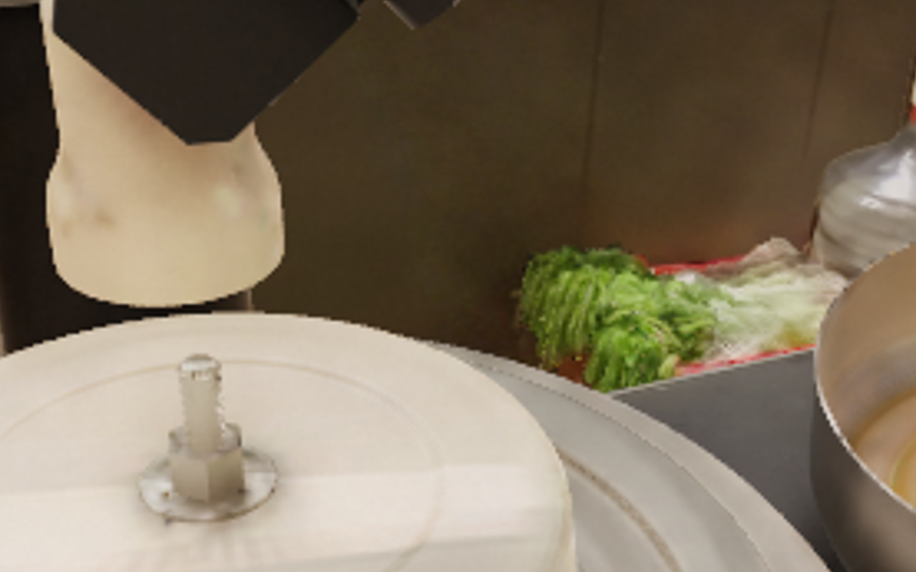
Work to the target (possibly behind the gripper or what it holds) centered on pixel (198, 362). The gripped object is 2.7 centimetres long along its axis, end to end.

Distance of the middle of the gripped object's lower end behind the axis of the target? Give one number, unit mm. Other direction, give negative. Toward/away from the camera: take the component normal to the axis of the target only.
-2.8
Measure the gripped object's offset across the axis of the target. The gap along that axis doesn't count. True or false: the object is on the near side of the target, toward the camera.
True
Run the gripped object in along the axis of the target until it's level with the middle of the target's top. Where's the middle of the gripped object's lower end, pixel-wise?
[183, 376]
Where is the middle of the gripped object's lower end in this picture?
[172, 256]
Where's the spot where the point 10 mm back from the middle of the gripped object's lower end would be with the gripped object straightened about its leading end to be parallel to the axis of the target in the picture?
[163, 164]
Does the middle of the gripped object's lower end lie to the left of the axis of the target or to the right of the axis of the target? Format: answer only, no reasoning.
Left
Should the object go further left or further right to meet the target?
right
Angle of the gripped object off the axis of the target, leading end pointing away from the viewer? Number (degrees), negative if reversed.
-1
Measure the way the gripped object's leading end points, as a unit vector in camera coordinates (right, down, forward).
[-0.06, 0.86, 0.51]
